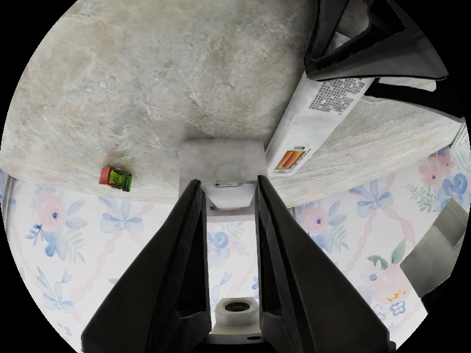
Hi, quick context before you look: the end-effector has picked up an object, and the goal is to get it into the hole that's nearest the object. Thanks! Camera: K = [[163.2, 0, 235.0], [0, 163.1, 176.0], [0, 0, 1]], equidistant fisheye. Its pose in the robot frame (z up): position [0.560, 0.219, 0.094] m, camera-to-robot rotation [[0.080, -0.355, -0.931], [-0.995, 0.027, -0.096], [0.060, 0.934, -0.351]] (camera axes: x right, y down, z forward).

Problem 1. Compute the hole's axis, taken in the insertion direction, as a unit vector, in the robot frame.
[-1.00, 0.00, 0.00]
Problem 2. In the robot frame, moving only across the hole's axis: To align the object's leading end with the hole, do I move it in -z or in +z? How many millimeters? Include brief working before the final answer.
Move right ≈ -6.4 mm, along [0.00, -1.00, 0.06]
Move down in the image ≈ -0.9 mm, along [0.00, 0.06, 1.00]
z: -6.4 × 0.06 + -0.9 × 1.0 = -1.3 mm
So: -z, 1.3 mm
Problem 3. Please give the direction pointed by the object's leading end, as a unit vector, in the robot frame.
[-0.99, -0.10, -0.01]
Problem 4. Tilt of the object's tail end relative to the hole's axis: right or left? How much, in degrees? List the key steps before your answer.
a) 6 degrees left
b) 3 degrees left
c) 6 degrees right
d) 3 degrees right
Leading end at (233, 206)
50 mm back along its center line: (229, 189)
If it were straight, that would be at (240, 188)
The difference has a component of 10.2 px left
At about 2.05 px/mm, that's 10.2 / 2.05 = 5.0 mm
Its tail end leans asin(5.0 / 50) = 6° that way, so its leading end points right
So: a
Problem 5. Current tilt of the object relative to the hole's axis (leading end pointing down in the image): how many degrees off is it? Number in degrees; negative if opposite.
-1
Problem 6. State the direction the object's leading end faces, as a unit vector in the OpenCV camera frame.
[0.02, 0.34, 0.94]
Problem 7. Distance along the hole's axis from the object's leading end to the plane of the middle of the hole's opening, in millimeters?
Unclear when looking along the axis: roughly 9 to 24 mm. A look from the side would help.
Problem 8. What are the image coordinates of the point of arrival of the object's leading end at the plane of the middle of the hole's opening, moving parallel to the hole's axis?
(232, 209)
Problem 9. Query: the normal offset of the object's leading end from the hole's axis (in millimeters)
6.5 mm
